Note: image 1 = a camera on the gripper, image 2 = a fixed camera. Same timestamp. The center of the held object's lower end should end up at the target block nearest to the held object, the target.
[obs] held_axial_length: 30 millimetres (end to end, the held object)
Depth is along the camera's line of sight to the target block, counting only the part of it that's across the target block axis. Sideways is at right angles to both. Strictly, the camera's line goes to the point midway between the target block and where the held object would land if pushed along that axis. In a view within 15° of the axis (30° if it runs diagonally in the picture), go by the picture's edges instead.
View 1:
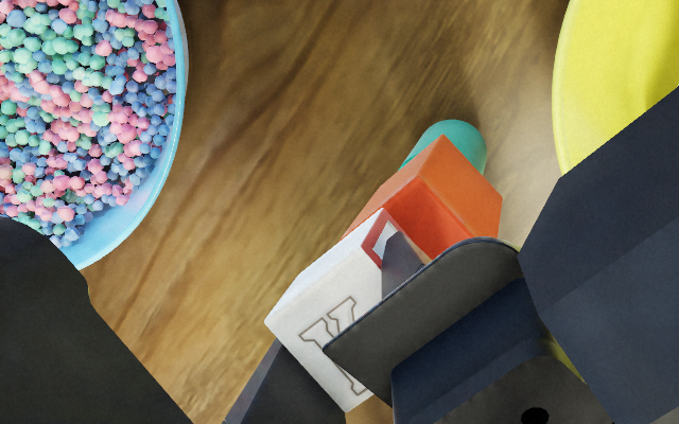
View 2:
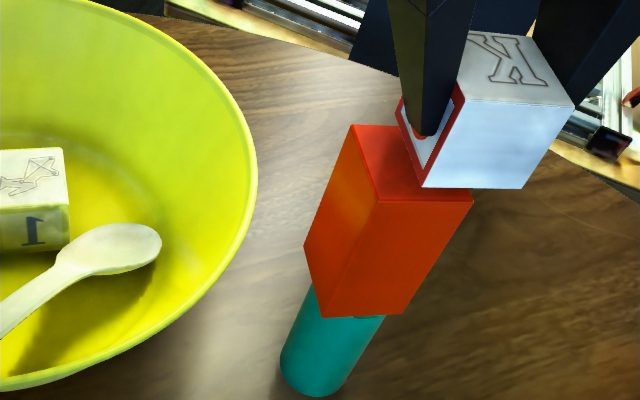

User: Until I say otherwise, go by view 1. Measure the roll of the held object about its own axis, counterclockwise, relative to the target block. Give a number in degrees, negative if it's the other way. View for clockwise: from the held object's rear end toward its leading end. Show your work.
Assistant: Across its leading end, its midline runs from [339, 241] to [411, 324]
Matched to the target block, that would run from [338, 242] to [413, 323]
So it's rolled about 1° clockwise
Answer: -1
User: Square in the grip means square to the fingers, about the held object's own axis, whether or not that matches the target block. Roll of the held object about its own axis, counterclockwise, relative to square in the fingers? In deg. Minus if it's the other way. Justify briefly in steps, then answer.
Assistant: Across its leading end, its midline runs from [339, 241] to [411, 324]
Square in the fingers, that would run from [338, 241] to [412, 323]
So it's rolled about 1° clockwise
Answer: -1
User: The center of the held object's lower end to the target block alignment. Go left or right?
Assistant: Right
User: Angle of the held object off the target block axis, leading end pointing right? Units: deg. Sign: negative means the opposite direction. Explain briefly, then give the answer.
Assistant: Leading end at [376, 282]
20 mm back along its center line: [360, 314]
If it were straight, that would be at [358, 314]
The difference has a component of 2.2 px right
At about 4.34 px/mm, that's 2.2 / 4.34 = 0.5 mm
Its rear end leans asin(0.5 / 20) = 1° that way, so its leading end points left
Answer: -1
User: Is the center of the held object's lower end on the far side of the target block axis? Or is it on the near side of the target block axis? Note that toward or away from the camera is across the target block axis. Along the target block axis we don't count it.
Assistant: Far side
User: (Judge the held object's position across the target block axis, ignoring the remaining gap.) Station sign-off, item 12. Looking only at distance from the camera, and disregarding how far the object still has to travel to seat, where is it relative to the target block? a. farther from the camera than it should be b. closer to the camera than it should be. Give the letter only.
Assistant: a
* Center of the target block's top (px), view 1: [413, 252]
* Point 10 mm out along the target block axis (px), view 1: [407, 266]
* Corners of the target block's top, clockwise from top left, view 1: [334, 244], [417, 174], [495, 261], [409, 326]
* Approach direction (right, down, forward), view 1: [0.25, -0.27, 0.93]
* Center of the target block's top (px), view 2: [412, 161]
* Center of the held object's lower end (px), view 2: [455, 151]
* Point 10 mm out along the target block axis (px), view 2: [425, 136]
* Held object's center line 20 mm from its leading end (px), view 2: [485, 96]
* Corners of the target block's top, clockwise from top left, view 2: [350, 121], [442, 125], [476, 202], [377, 202]
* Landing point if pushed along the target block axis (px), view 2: [448, 163]
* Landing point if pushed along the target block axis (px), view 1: [380, 275]
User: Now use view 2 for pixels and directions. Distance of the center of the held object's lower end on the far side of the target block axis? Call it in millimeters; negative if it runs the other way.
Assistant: 6.2
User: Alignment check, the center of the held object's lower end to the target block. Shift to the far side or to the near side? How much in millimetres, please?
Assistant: 6.2 mm to the near side
